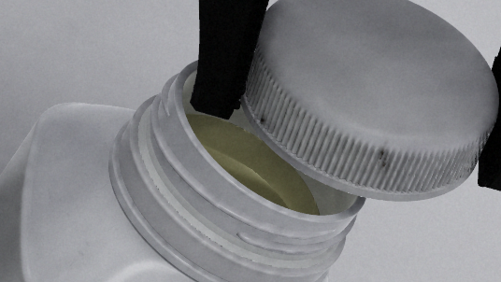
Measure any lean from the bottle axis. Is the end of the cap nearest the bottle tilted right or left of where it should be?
right

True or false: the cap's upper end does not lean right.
true

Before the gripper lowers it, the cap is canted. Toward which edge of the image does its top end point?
Left

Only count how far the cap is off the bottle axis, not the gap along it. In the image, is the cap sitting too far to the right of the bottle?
Yes

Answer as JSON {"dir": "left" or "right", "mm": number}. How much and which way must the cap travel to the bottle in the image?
{"dir": "left", "mm": 8.4}

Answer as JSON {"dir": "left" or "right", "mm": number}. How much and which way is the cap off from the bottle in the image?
{"dir": "right", "mm": 8.4}

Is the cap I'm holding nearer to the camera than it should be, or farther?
It's farther than it should be.

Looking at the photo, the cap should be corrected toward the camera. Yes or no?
Yes

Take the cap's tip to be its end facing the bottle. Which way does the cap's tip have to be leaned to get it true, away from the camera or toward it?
Toward

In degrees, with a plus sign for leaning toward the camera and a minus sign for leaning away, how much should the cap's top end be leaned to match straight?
-8.6°
